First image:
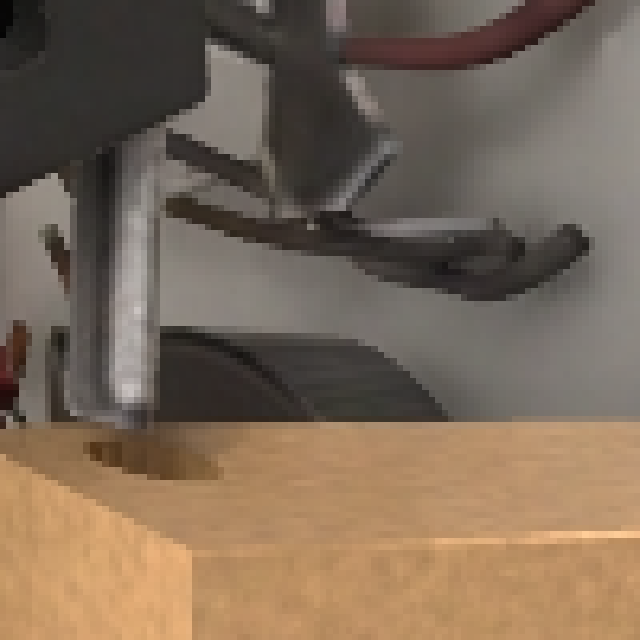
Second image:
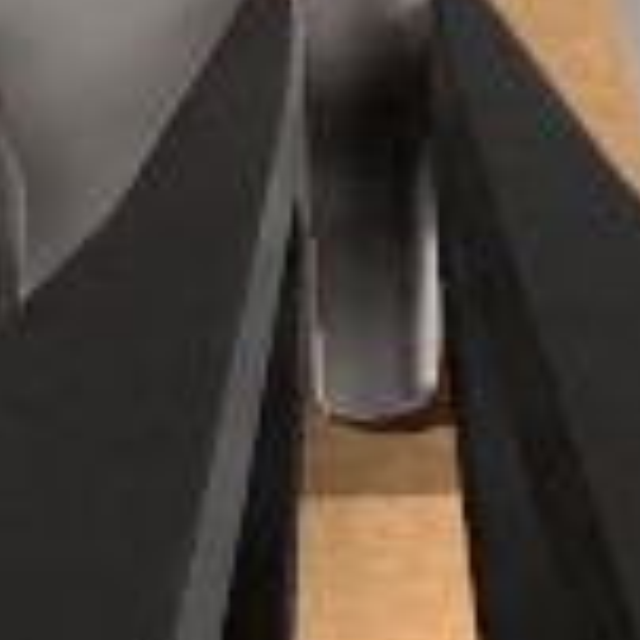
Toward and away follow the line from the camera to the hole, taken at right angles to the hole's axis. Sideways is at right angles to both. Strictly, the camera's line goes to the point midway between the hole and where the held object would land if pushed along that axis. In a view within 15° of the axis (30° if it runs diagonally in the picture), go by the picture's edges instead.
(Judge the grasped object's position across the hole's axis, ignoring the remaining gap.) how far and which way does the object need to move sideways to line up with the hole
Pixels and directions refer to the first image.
3.6 mm right

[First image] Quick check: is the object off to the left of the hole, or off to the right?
It's off to the left.

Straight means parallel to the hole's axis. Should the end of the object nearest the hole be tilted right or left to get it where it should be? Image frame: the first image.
right

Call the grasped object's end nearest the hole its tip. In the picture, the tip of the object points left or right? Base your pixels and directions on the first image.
left
